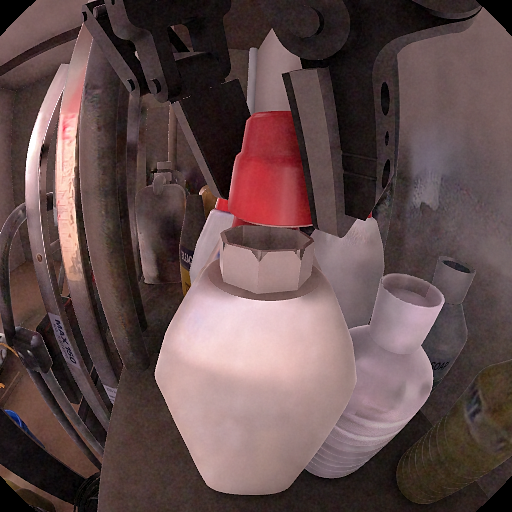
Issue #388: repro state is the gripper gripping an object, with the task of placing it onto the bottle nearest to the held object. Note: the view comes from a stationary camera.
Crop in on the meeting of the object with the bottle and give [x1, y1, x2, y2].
[160, 80, 370, 290]
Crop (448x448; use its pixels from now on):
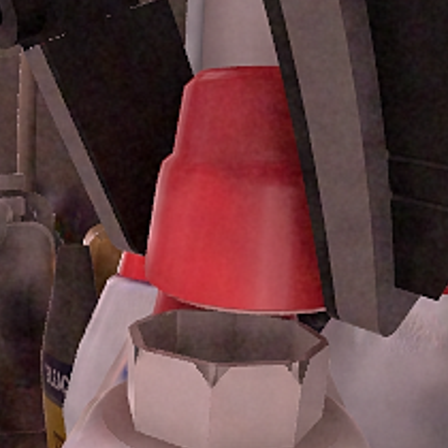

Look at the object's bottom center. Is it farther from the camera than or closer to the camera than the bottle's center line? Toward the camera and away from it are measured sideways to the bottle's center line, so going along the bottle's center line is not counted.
farther

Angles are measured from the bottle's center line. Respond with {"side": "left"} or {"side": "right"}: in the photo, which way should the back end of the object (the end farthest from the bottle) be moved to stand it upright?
{"side": "right"}

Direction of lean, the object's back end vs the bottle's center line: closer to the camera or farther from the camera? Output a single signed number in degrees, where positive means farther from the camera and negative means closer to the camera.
-9.8
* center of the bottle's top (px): [226, 331]
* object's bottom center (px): [266, 268]
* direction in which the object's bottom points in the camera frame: [0.04, 0.86, 0.51]
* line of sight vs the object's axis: 71.4°
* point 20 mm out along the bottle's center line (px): [234, 184]
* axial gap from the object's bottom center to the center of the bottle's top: 0.82 cm
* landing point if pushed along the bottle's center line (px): [262, 323]
